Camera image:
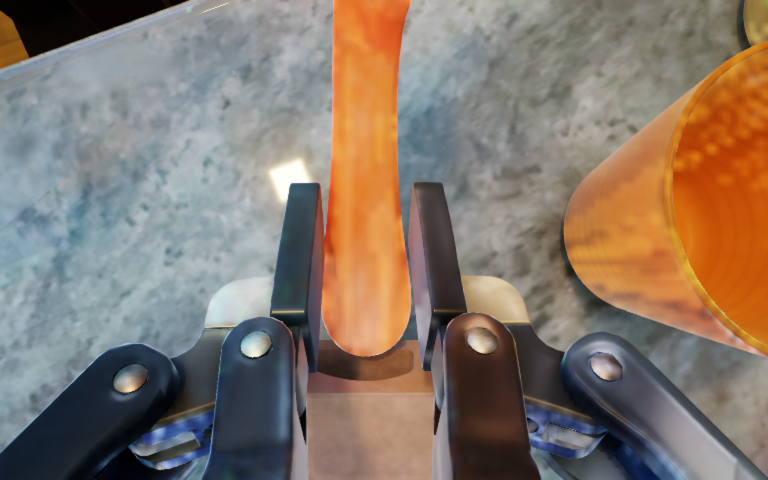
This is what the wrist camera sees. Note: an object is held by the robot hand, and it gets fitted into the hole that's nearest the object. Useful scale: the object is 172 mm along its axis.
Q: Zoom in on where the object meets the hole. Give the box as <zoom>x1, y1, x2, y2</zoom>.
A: <zoom>170, 90, 560, 480</zoom>
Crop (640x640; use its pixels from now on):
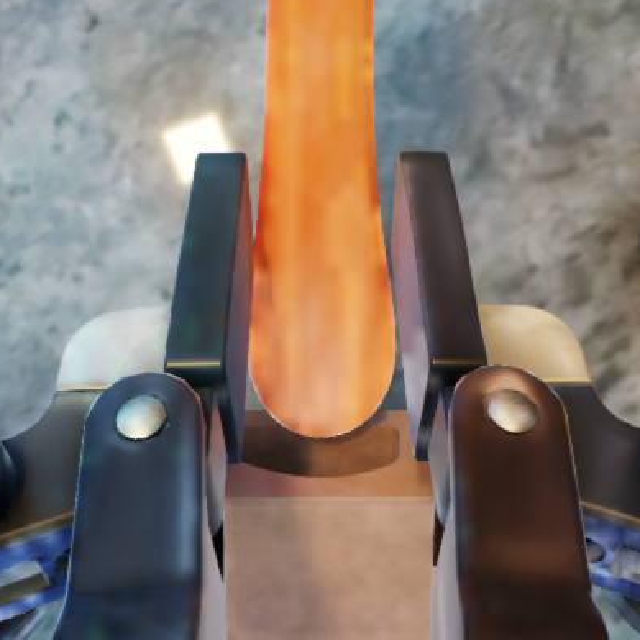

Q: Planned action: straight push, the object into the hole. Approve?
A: Not yet. Tilt the object's back end 9° away from the camera, pivoting on its leading end. Move the object 1.9 mm toward the camera. Then slide it straight in.

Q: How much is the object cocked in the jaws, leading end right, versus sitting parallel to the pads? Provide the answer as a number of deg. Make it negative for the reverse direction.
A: -1

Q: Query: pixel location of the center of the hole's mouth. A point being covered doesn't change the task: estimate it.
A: [317, 450]

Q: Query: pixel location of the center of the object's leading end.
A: [319, 423]

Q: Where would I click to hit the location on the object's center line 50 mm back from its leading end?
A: [326, 179]

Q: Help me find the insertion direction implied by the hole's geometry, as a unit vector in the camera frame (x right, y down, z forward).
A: [-0.04, 0.89, 0.45]

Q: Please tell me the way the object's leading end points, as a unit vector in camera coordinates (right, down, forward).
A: [-0.04, 0.81, 0.59]

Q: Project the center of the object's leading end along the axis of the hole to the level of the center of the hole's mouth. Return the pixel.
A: [318, 443]

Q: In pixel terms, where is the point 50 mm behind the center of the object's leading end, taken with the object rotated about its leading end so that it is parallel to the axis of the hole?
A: [325, 155]

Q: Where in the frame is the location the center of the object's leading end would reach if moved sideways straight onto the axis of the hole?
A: [317, 430]

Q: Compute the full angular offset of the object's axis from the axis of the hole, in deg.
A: 9°

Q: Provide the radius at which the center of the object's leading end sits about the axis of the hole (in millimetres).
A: 2.0 mm
